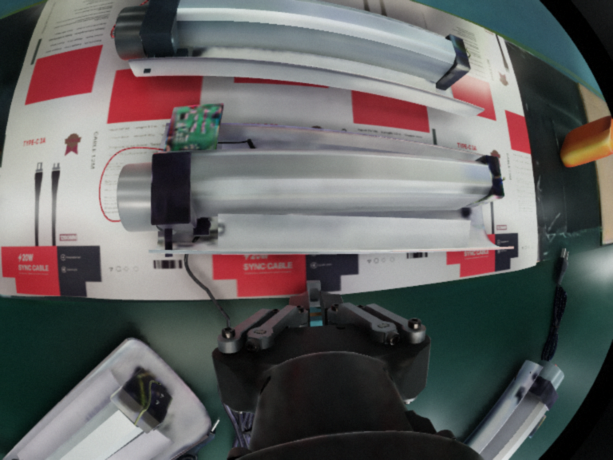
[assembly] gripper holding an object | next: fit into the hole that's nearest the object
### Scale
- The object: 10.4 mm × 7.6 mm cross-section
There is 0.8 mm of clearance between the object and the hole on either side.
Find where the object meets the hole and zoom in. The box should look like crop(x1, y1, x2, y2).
crop(260, 260, 360, 360)
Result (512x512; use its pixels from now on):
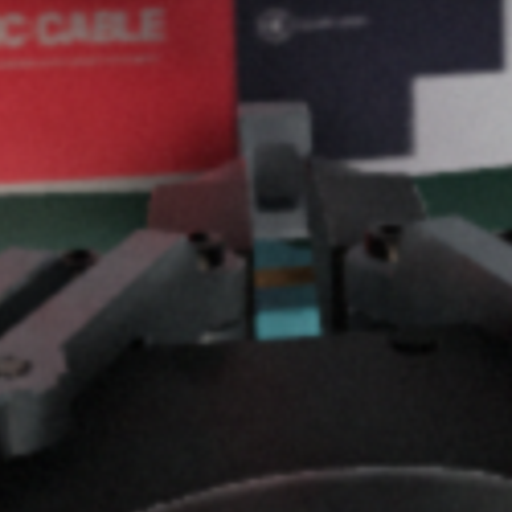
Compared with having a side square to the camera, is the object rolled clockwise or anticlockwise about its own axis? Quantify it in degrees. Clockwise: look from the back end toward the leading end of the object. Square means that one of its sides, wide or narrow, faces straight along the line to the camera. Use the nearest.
Hard to tell from this view: somewhere between 14° clockwise and 15° anticlockwise. A closer look or another angle would help.
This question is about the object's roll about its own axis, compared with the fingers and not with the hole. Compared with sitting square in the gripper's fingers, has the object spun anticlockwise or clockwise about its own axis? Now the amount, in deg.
Can't tell exactly from this view: somewhere between 20° clockwise and 8° anticlockwise. I'd look again from closer, or from another side.
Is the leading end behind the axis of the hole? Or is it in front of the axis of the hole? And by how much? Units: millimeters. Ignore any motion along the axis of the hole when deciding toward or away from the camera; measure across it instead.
Unclear from this view: somewhere between 5 mm in front and 6 mm behind. I'd look again from closer, or from another side.
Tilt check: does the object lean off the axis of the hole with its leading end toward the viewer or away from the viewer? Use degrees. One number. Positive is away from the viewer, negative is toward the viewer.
+4
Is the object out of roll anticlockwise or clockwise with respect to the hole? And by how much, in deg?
Hard to tell from this view: somewhere between 27° clockwise and 2° anticlockwise. A closer look or another angle would help.
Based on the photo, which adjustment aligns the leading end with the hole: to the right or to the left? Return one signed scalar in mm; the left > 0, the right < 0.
0
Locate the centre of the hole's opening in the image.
(278, 277)
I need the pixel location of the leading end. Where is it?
(276, 232)
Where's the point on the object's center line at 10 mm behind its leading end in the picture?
(274, 169)
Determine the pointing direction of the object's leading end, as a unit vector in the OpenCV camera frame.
[0.03, 1.00, 0.07]
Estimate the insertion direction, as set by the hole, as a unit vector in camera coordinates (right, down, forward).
[0.03, 1.00, -0.01]
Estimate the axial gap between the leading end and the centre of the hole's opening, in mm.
8
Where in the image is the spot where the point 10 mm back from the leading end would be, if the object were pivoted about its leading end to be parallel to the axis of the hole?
(274, 168)
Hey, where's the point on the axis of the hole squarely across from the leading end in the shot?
(276, 229)
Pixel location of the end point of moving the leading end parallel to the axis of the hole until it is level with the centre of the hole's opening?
(277, 280)
